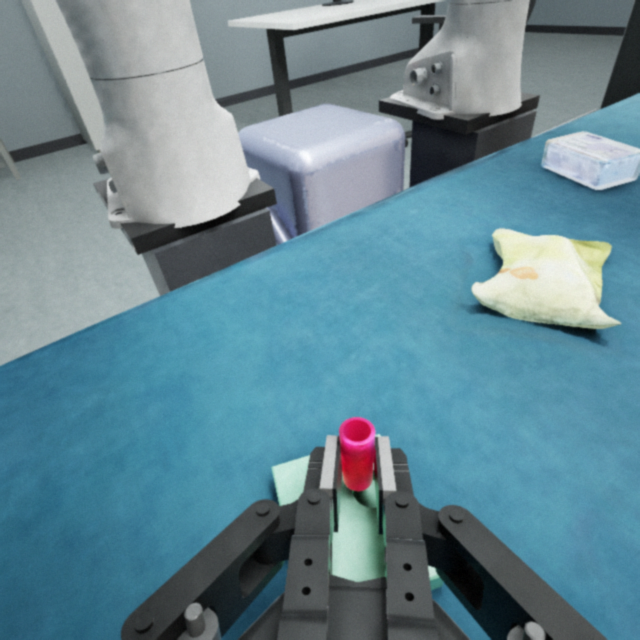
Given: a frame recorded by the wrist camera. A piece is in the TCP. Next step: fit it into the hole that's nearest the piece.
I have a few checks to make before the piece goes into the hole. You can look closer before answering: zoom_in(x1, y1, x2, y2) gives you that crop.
zoom_in(300, 400, 450, 550)
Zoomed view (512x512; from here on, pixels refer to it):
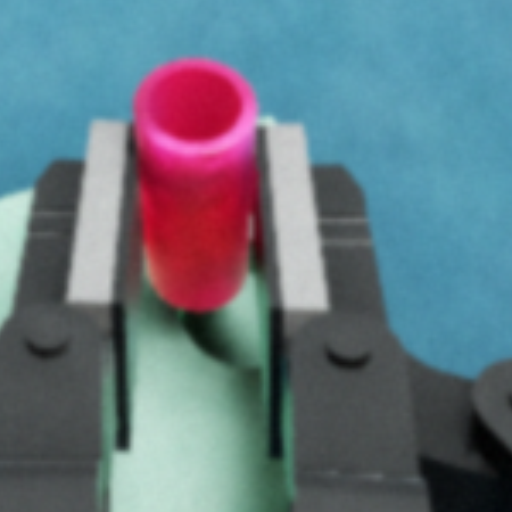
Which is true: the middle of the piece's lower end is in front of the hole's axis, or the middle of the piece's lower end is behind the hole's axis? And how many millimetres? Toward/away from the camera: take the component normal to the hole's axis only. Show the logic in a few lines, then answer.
Leading end at (197, 269), hole at (244, 300)
Gap along the axis ≈ 4.4 mm
Pushed straight in, it lands at (198, 284)
Its miss has a component of 16.5 px away from the viewer
Scale that way ≈ 6.58 px/mm
Offset = 16.5 / 6.58 = 2.5 mm
So: behind, 2.5 mm
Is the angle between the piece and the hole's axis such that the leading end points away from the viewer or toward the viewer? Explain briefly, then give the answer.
If it were straight, the piece would be seen about 28° from end-on
It's seen about 34° from end-on
Its back end leans 34 - 28 = 6° away from the viewer, so its leading end points toward the viewer
So: toward
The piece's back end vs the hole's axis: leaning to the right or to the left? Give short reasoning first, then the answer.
Leading end at (197, 269)
30 mm back along its center line: (195, 132)
If it were straight, that would be at (189, 152)
The difference has a component of 6.5 px to the right
At about 7.63 px/mm, that's 6.5 / 7.63 = 0.9 mm
Its back end leans asin(0.9 / 30) = 2° that way, so its leading end points to the left
So: right
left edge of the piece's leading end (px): (147, 269)
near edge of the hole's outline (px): (248, 367)
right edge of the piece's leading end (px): (248, 269)
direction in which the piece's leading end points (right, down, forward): [0.06, 0.82, 0.57]
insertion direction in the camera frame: [0.09, 0.76, 0.65]
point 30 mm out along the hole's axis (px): (241, 187)
